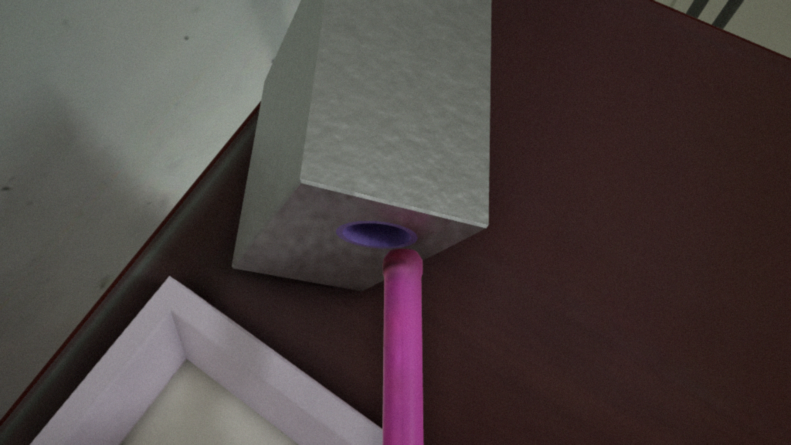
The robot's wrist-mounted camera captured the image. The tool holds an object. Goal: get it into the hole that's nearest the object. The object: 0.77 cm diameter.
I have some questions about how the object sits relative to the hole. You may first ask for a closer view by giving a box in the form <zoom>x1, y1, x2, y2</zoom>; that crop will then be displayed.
<zoom>290, 160, 540, 410</zoom>
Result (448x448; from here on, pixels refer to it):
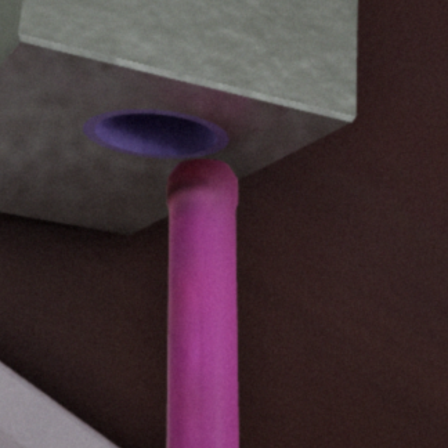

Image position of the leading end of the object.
x=202, y=167

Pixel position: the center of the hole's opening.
x=155, y=135

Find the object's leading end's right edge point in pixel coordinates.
x=237, y=167

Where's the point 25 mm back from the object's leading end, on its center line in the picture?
x=202, y=402

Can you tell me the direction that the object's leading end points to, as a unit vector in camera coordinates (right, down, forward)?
[0.00, -0.93, 0.36]

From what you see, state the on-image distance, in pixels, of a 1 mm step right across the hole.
9.1

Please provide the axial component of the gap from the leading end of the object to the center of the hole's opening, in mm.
3.0 mm

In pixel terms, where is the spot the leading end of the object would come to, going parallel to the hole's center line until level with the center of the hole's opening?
x=204, y=141

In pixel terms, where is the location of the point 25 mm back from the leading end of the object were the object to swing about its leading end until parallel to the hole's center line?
x=186, y=402

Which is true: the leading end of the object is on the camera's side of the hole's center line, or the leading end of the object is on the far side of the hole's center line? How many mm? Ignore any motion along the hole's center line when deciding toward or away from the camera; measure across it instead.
far side, 0.8 mm

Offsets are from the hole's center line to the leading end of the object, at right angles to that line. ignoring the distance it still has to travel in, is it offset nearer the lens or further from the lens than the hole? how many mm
further from the lens, 0.8 mm

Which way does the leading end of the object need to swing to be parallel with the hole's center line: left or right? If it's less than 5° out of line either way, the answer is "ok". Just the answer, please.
ok

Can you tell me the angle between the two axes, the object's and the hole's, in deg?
3.9°
